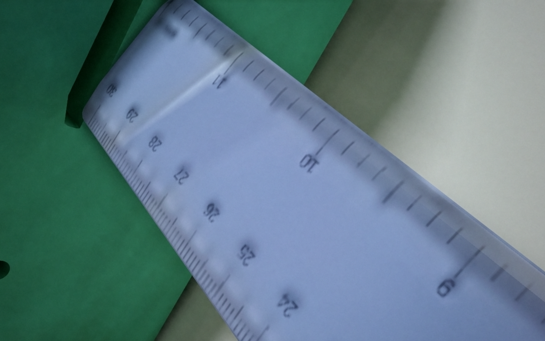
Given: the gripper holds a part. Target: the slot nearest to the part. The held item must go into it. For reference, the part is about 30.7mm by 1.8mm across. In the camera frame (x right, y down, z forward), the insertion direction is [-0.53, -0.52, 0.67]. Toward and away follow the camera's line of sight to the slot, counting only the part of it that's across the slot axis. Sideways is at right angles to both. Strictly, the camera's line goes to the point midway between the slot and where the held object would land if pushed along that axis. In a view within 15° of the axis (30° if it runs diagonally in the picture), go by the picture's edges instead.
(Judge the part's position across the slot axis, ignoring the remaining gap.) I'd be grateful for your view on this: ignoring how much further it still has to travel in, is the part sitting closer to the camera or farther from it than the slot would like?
farther
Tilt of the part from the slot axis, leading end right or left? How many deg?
right, 1°
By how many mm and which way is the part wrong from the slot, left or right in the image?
2.5 mm right
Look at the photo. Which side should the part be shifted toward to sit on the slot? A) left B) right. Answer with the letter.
A
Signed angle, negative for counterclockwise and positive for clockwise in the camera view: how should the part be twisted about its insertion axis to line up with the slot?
-12°
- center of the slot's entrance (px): (104, 49)
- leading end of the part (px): (126, 52)
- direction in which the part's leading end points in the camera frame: [-0.51, -0.53, 0.67]
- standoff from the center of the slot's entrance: 2.2 mm
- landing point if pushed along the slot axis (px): (122, 48)
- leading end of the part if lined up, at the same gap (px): (108, 53)
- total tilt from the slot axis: 1°
